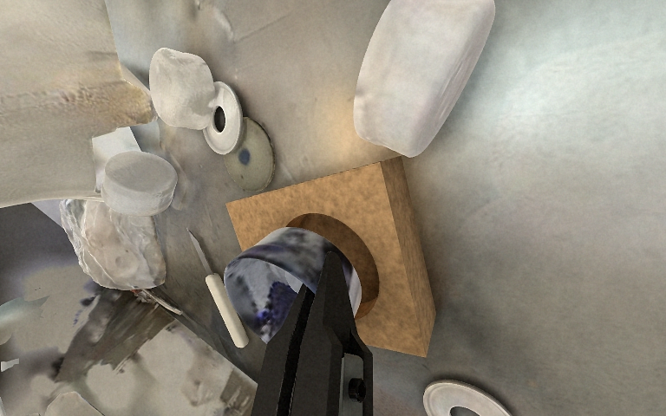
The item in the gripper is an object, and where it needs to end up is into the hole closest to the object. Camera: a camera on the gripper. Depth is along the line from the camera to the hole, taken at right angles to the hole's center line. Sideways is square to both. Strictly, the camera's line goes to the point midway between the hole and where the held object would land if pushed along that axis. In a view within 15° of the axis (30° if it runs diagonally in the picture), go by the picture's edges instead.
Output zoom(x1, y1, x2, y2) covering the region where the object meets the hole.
zoom(230, 200, 440, 410)
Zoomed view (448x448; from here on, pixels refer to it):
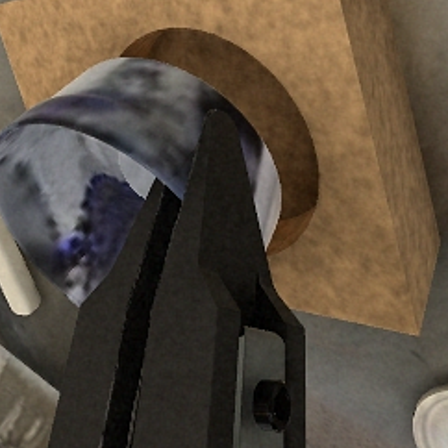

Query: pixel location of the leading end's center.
(171, 156)

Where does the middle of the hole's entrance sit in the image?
(199, 147)

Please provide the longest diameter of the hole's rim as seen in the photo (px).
257 px

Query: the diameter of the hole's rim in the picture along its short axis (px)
182 px

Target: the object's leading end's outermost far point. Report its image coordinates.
(122, 197)

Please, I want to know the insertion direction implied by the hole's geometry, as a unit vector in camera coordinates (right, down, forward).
[0.51, -0.27, 0.82]

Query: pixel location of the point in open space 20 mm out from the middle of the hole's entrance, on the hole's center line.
(151, 189)

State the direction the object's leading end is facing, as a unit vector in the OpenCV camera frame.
[0.43, -0.43, 0.79]

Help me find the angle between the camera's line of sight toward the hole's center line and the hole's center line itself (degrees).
45.6°

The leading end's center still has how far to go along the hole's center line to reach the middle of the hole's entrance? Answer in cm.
0.92 cm

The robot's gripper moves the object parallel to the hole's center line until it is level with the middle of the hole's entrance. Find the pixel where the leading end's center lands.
(191, 138)

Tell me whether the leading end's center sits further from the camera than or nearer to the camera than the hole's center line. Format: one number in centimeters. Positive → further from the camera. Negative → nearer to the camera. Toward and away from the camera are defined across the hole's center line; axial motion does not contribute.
0.00

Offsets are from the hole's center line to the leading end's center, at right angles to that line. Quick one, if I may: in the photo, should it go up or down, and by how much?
Down, 3.0 mm

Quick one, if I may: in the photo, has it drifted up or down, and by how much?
Up, 3.0 mm

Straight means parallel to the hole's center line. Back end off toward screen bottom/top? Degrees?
Toward screen bottom, 10.1°

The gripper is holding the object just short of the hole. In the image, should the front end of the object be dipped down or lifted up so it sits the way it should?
down
